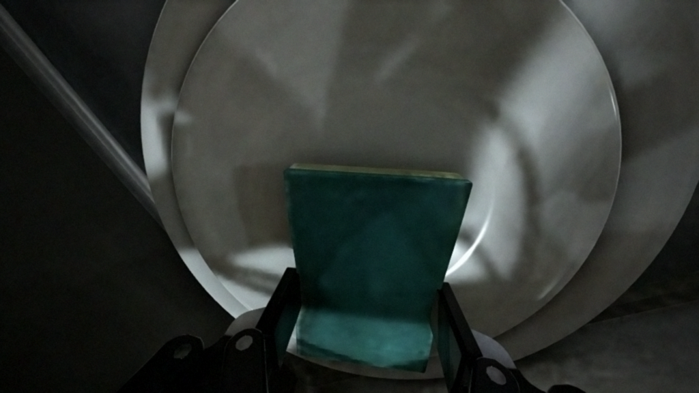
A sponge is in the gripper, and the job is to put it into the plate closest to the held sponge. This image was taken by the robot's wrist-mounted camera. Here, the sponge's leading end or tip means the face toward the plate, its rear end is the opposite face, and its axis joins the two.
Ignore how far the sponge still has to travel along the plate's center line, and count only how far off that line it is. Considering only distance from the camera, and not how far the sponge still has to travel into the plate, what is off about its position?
It is too far from the camera

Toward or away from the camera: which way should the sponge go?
Toward the camera

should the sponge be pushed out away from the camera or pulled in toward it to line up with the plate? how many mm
pulled in toward the camera, 29.2 mm
